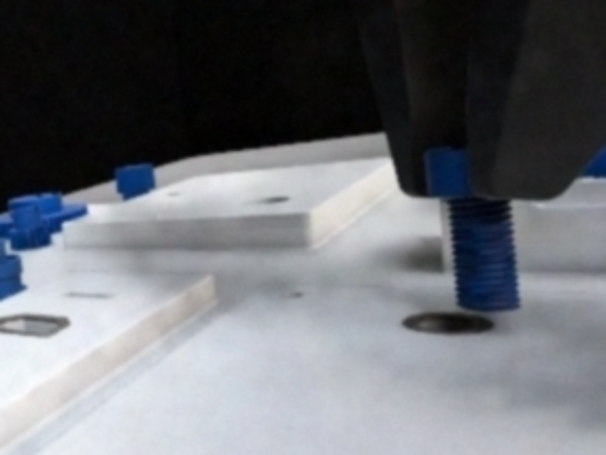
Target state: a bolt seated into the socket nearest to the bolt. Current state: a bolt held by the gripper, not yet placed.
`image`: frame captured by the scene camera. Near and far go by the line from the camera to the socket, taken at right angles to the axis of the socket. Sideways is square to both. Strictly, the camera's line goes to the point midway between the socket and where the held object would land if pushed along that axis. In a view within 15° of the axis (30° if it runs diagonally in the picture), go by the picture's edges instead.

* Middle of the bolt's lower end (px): [487, 306]
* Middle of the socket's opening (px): [446, 322]
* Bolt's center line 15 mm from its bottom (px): [479, 222]
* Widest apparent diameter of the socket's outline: 64 px
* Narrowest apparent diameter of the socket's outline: 15 px
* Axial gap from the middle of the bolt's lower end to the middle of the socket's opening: 3.9 mm
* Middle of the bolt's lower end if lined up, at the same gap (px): [445, 302]
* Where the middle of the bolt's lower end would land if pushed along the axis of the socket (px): [488, 327]
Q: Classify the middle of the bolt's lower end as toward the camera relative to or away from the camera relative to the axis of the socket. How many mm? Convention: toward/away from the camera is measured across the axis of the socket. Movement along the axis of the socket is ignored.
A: Toward, 1.4 mm
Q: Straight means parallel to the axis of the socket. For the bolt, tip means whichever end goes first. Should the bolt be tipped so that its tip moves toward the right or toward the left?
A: Its tip should move toward the left.
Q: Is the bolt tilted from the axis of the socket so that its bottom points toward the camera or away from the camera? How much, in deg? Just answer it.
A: Toward, 2 deg
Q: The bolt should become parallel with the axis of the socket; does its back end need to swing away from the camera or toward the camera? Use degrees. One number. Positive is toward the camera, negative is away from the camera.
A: +2
